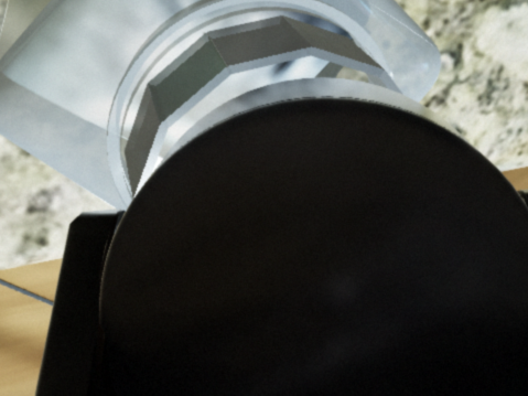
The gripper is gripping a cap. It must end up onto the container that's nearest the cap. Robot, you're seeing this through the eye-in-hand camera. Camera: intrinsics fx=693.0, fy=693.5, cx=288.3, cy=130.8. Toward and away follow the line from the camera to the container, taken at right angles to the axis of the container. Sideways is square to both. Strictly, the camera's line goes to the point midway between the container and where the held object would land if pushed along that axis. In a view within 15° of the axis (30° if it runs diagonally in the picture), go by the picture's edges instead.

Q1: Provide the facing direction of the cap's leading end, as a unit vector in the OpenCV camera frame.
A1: [0.01, -0.19, 0.98]
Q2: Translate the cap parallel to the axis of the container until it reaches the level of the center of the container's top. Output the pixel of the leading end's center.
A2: (291, 211)
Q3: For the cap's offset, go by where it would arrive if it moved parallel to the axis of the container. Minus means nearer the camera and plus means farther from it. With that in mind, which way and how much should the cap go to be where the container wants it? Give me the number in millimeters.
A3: -3.5 mm
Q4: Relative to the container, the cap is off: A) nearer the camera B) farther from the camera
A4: B
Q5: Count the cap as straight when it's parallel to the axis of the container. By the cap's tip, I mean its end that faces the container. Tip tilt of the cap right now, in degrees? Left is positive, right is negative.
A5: -9°
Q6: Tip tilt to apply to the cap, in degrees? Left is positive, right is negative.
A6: +9°
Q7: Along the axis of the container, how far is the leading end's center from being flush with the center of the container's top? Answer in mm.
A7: 15.1 mm
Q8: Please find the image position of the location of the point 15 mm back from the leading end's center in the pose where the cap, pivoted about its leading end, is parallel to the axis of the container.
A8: (359, 337)
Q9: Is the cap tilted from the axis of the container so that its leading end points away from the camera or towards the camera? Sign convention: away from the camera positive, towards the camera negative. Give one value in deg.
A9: 22
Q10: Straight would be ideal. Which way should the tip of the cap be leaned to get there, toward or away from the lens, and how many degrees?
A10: Toward the lens, 22°
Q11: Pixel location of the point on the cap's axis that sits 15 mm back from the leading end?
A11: (325, 312)
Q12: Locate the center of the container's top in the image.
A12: (289, 192)
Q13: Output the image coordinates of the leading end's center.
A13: (321, 266)
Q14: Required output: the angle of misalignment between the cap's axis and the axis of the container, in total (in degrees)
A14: 24 deg
